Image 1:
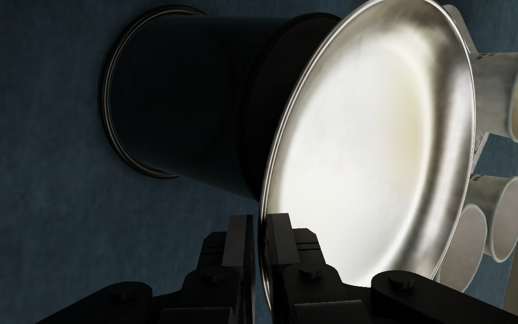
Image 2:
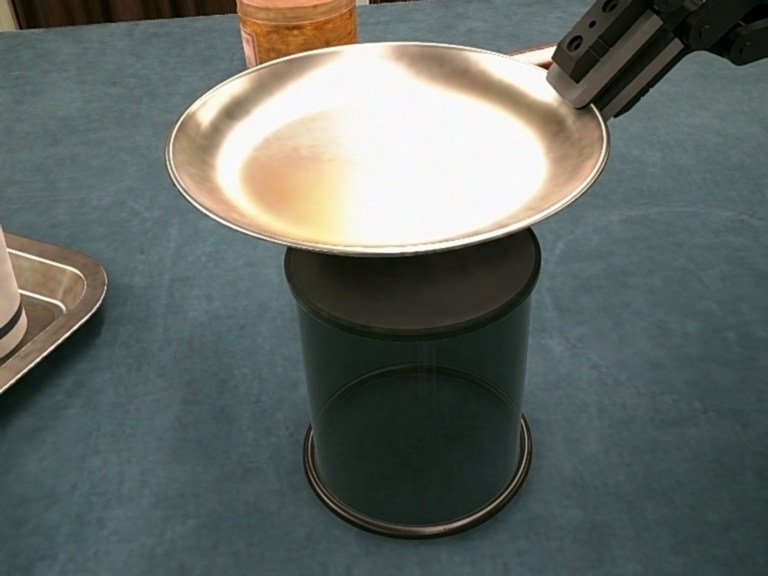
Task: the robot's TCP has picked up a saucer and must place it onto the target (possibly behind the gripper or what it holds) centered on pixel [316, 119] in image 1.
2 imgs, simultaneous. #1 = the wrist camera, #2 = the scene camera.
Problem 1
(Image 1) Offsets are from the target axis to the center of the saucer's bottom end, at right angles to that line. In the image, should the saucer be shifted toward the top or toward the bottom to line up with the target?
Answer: Toward the top
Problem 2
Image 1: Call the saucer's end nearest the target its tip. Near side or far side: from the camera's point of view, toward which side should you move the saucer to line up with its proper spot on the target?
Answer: Near side
